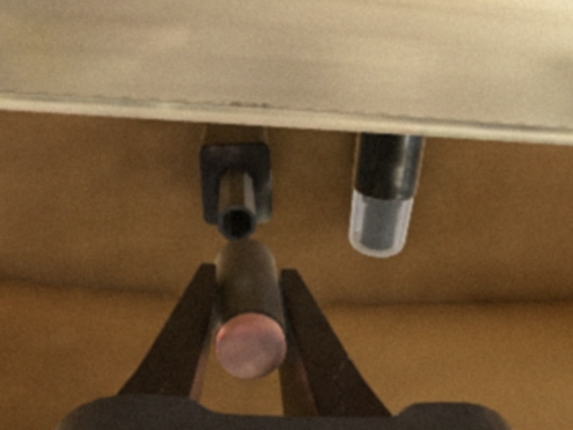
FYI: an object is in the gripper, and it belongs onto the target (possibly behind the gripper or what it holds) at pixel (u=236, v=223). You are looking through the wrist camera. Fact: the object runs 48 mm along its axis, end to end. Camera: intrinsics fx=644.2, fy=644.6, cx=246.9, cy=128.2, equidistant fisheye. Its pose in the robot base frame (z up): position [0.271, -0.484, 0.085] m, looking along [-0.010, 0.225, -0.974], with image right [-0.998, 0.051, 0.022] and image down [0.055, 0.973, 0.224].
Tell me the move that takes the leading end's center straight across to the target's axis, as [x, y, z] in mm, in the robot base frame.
[2.0, -3.6, 0.0]
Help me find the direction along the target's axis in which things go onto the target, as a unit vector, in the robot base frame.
[0.00, 0.00, -1.00]
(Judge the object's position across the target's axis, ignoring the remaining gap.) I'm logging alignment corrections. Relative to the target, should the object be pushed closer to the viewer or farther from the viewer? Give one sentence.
It should be pushed closer to the viewer.
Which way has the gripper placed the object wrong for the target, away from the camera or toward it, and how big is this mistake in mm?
Away from the camera, 3.5 mm.
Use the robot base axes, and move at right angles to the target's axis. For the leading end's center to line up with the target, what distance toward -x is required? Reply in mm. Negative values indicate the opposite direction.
-2.0
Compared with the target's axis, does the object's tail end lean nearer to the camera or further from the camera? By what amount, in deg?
nearer, 1.4°
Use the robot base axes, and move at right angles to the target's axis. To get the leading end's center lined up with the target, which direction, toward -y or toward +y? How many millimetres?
-y, 3.6 mm
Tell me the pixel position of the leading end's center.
(244, 266)
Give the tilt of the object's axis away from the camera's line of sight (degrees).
23.8°
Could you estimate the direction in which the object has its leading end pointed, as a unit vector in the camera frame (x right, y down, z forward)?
[-0.03, -0.20, 0.98]
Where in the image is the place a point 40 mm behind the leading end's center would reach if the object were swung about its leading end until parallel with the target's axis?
(248, 339)
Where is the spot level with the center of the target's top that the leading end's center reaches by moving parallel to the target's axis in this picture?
(243, 233)
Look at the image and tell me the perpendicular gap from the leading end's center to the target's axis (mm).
4.1 mm
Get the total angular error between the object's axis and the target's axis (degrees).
1.6°
